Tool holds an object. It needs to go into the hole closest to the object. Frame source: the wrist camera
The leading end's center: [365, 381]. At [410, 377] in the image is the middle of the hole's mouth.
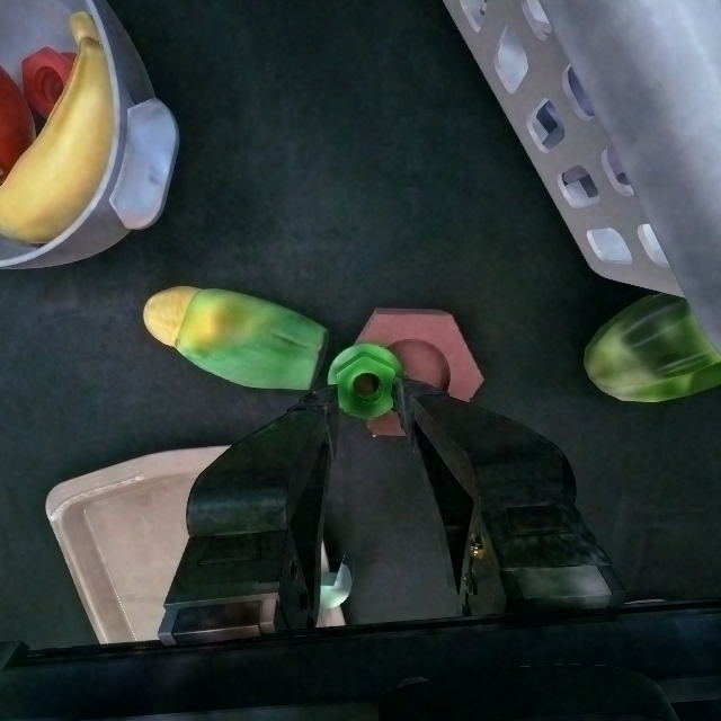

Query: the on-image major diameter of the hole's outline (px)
79 px

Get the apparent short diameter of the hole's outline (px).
75 px

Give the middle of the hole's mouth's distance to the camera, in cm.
16.0 cm

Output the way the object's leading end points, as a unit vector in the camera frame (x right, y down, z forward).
[-0.01, -0.17, 0.98]

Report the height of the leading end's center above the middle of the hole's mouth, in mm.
1.1 mm

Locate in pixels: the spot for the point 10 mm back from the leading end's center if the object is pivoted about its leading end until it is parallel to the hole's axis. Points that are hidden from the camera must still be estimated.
[365, 387]

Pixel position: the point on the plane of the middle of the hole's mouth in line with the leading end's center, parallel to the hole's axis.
[366, 380]

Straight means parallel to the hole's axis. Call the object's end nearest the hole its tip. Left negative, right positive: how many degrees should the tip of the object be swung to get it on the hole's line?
3°

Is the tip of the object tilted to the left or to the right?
The tip is tilted to the left.

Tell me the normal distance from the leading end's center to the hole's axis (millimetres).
19.4 mm
